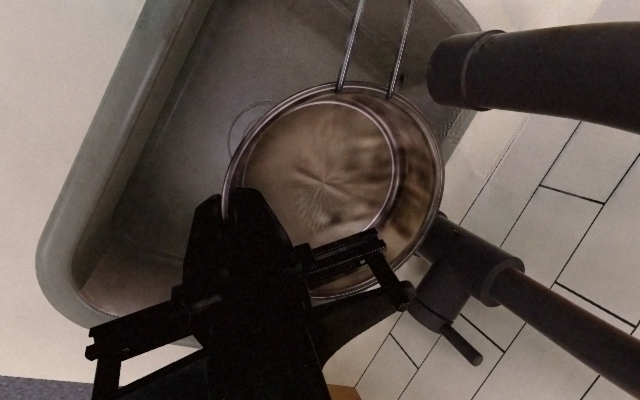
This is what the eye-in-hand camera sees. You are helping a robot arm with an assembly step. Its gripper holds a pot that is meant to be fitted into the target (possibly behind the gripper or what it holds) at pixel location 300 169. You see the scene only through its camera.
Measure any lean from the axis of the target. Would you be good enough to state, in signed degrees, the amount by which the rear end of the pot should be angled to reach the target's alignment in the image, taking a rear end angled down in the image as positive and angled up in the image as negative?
-2.2°
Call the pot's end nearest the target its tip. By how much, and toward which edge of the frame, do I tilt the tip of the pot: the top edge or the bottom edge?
2.2° toward the bottom edge
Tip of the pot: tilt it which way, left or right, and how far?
4.0° to the left
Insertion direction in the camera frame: [-0.37, -0.34, 0.86]
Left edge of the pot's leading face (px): (235, 190)
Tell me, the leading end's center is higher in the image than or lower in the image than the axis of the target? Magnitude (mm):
Lower, 2.5 mm
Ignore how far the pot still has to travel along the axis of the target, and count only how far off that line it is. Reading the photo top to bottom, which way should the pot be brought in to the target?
Toward the top
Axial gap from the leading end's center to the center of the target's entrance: 17.5 mm
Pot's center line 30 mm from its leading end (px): (345, 206)
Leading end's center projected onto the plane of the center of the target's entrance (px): (310, 172)
